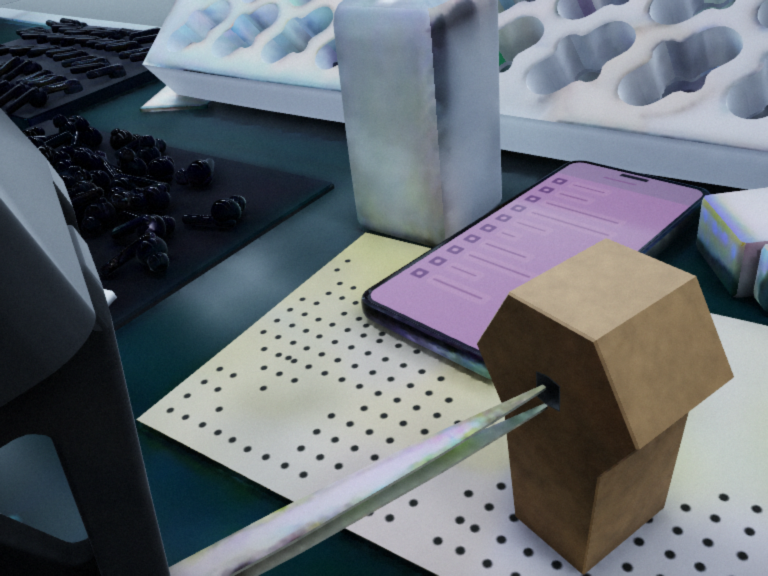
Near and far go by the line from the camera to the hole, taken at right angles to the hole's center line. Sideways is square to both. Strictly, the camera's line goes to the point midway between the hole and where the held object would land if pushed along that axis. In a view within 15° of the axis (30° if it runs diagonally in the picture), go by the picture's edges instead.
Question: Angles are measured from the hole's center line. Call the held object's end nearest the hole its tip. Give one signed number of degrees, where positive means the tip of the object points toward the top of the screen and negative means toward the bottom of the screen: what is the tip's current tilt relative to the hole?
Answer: -5
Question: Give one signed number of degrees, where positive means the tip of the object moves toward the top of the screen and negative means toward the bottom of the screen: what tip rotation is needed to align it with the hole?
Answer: 5
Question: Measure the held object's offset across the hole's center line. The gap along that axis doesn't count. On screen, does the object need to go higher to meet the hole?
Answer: Yes
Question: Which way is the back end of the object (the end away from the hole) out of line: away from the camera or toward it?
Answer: Away from the camera
